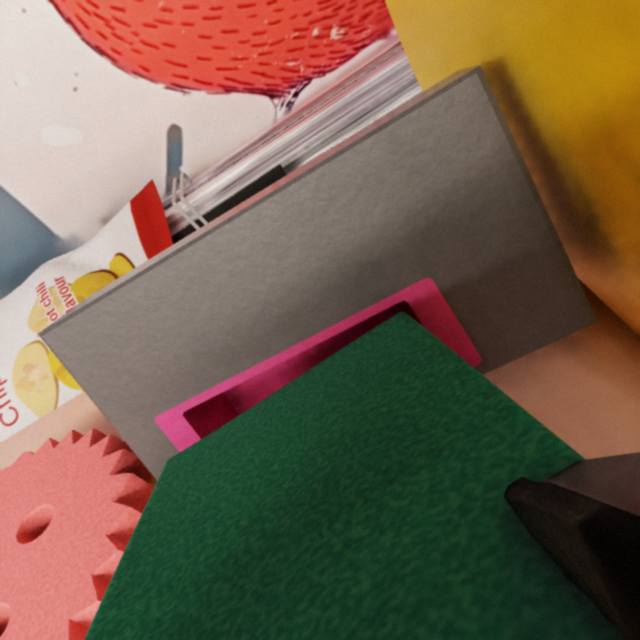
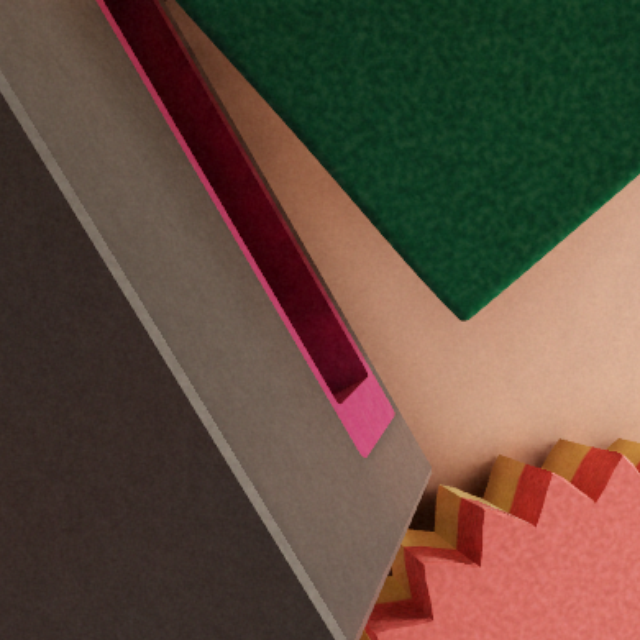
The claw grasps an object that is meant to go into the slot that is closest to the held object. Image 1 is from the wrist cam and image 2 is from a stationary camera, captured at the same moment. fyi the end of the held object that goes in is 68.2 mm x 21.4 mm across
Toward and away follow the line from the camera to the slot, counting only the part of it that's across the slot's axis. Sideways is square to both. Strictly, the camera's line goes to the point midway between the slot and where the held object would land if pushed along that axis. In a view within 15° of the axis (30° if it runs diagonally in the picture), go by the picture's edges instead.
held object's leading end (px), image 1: (309, 417)
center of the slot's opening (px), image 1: (310, 391)
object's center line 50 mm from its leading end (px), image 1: (323, 537)
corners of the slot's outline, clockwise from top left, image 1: (181, 413), (408, 295), (449, 368), (226, 473)
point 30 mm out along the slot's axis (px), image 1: (298, 460)
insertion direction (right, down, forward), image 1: [0.07, -0.37, 0.93]
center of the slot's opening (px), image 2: (236, 184)
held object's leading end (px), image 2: (313, 134)
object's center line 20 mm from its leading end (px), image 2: (415, 39)
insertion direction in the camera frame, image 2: [-0.88, 0.47, 0.07]
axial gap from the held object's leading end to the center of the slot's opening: 13.3 mm
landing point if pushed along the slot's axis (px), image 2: (233, 179)
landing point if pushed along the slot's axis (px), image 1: (313, 390)
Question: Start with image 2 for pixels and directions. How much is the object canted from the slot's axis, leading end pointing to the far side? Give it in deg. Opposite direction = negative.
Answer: 3
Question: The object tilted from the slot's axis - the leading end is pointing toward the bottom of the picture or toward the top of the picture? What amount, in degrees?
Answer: down, 13 degrees
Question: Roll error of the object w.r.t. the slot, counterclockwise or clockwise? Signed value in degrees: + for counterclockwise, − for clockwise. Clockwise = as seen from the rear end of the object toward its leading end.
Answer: 2
